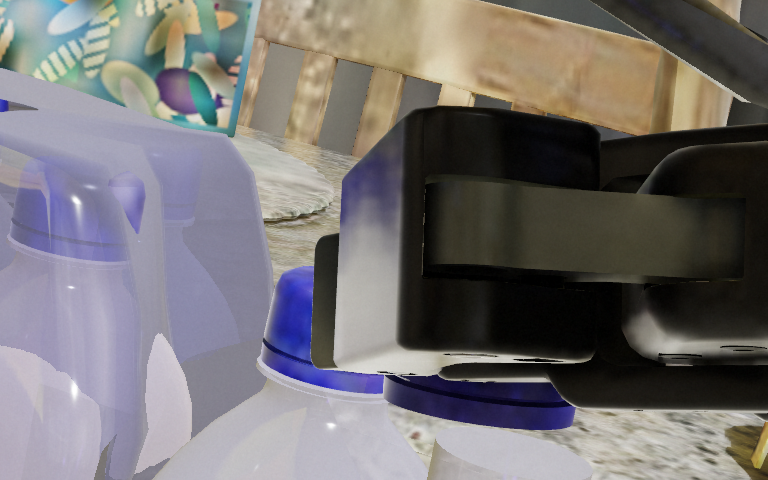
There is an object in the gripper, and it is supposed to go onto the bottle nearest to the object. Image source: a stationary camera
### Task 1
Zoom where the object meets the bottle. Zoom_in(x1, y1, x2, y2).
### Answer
zoom_in(260, 40, 700, 480)
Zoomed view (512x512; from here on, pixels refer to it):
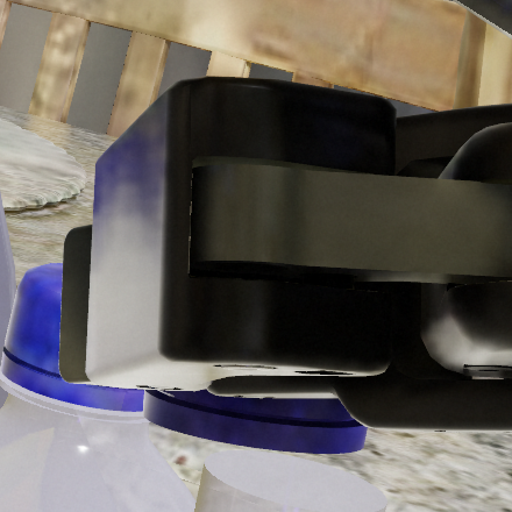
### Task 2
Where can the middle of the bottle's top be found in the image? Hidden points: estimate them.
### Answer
(295, 480)
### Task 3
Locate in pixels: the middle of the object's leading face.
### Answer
(252, 430)
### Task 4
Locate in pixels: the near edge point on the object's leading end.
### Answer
(246, 448)
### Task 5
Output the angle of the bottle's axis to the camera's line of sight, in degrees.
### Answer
75 deg
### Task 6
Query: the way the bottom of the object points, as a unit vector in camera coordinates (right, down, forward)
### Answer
[-0.15, 0.99, 0.08]
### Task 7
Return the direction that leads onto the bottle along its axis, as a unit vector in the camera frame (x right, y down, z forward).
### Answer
[-0.21, 0.96, 0.17]
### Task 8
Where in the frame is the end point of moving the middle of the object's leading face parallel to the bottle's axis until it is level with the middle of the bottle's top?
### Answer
(242, 477)
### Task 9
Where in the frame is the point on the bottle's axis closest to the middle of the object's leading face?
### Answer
(306, 433)
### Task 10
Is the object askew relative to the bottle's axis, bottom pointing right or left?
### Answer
Right
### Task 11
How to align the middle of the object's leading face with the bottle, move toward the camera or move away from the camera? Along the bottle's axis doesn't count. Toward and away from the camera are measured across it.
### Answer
Away
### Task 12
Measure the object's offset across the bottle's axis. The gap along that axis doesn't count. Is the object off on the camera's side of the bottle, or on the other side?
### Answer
the camera's side
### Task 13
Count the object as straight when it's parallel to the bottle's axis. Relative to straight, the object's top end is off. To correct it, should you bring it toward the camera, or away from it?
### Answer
toward
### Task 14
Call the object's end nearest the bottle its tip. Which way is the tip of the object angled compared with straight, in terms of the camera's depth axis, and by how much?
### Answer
Toward the camera, 5°
